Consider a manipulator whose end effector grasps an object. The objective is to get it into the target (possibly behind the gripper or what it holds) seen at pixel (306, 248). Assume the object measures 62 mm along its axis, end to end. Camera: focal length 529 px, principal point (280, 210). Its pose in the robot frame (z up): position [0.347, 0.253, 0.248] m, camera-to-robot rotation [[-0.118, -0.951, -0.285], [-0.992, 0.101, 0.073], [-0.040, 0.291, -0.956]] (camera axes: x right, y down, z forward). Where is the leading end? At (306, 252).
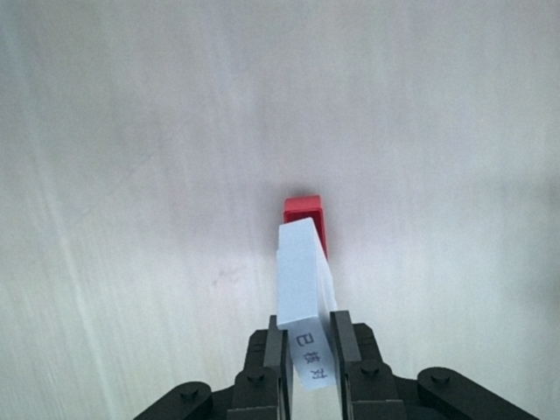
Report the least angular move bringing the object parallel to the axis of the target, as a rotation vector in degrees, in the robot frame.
[0, 13, 0]

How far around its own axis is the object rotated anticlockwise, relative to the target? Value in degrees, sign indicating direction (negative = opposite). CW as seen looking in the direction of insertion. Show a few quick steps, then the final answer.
Across its leading end, its midline runs from (290, 256) to (322, 248)
Matched to the target, that would run from (289, 254) to (323, 251)
So it's rolled about 11° anticlockwise
So: 11

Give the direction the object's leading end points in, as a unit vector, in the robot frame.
[0.23, 0.00, -0.97]

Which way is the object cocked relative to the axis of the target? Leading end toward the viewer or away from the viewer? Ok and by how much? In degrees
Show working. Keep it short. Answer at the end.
Leading end at (306, 252)
50 mm back along its center line: (310, 330)
If it were straight, that would be at (307, 304)
The difference has a component of 28.3 px away from the viewer
At about 2.49 px/mm, that's 28.3 / 2.49 = 11.4 mm
Its tail end leans asin(11.4 / 50) = 13° that way, so its leading end points toward the viewer
So: toward, 13°

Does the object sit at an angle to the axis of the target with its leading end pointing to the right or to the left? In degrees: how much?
left, 1°

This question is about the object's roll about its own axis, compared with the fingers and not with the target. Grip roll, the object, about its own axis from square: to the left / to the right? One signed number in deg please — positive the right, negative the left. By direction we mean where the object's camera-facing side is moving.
-13
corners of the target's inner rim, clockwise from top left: (285, 213), (320, 209), (327, 281), (294, 284)
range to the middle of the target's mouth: 24.2 cm
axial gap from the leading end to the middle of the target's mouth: 5.2 mm
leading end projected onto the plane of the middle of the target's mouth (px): (306, 248)
